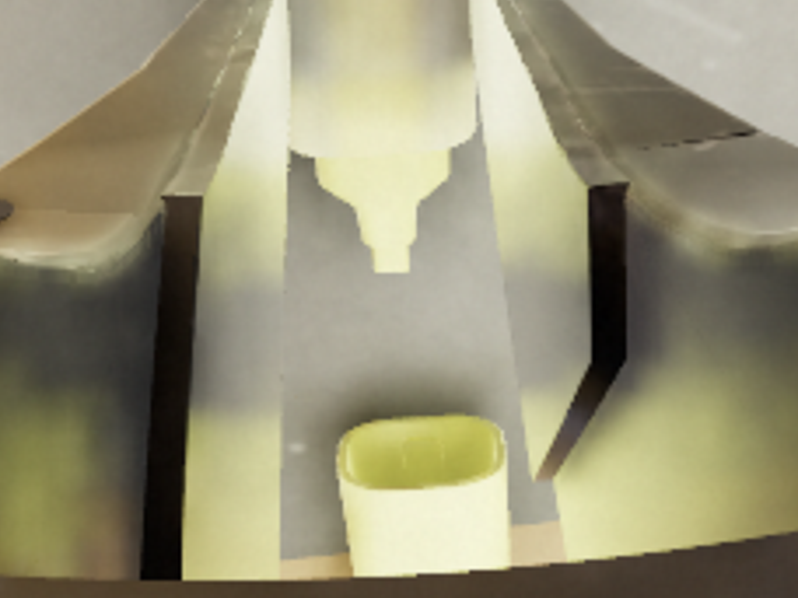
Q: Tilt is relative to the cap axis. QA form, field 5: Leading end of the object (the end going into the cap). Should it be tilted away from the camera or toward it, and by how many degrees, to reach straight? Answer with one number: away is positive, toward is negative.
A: -3°
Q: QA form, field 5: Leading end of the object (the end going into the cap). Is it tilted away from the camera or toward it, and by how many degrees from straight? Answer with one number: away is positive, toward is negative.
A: 3°
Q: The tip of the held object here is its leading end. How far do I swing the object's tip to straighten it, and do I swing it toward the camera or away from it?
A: 3°, toward the camera
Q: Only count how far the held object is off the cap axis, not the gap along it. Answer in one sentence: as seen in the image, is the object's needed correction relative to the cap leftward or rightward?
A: Its needed correction is rightward.
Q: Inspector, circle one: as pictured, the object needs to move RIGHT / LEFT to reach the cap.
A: Right
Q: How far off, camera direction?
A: 2.9 mm too far from the camera.
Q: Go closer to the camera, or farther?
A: Closer.
